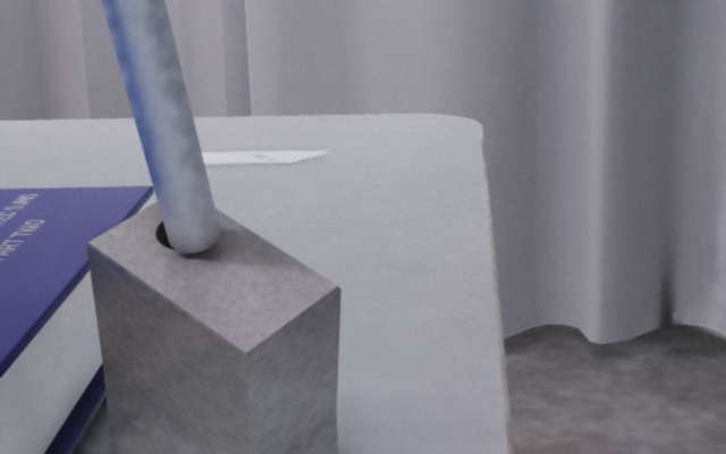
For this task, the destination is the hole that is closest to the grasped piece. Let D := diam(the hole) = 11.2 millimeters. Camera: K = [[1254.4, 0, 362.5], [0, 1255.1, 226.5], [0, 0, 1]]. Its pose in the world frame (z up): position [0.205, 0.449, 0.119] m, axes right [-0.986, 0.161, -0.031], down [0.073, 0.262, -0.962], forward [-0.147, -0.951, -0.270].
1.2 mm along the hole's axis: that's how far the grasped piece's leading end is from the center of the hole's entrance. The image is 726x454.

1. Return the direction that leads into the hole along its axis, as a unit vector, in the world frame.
[0.00, -0.42, -0.91]

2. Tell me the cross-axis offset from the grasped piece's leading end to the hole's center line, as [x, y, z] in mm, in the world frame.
[2.0, -3.0, 1.4]

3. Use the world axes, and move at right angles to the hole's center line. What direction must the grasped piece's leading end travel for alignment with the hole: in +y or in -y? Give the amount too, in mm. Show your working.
Move right ≈ -2.0 mm, along [-1.00, 0.01, -0.01]
Move away from the camera ≈ 3.2 mm, along [-0.01, -0.91, 0.42]
y: -2.0 × 0.01 + 3.2 × -0.91 = -2.9 mm
Answer: -y, 2.9 mm

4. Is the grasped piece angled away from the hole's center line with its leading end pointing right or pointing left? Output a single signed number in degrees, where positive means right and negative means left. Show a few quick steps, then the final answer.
Leading end at (195,237)
30 mm back along its center line: (162,114)
If it were straight, that would be at (187,111)
The difference has a component of 24.6 px left
At about 5.61 px/mm, that's 24.6 / 5.61 = 4.4 mm
Its back end leans asin(4.4 / 30) = 8° that way, so its leading end points right
Answer: 8

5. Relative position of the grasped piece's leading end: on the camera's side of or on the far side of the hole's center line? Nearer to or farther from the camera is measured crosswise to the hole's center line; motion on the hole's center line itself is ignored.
Camera's side

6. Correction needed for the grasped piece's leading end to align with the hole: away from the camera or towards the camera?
Away

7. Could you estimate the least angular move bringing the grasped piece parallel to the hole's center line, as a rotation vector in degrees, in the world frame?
[0, -8, 4]

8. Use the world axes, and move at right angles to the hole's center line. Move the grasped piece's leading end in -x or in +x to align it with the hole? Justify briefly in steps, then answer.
Move right ≈ -2.0 mm, along [-1.00, 0.01, -0.01]
Move away from the camera ≈ 3.2 mm, along [-0.01, -0.91, 0.42]
x: -2.0 × -1.0 + 3.2 × -0.01 = 2.0 mm
Answer: +x
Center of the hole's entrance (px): (184,232)
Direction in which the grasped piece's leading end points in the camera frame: [0.11, 0.74, 0.66]
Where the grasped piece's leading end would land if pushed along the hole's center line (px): (195,242)
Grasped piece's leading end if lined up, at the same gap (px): (183,227)
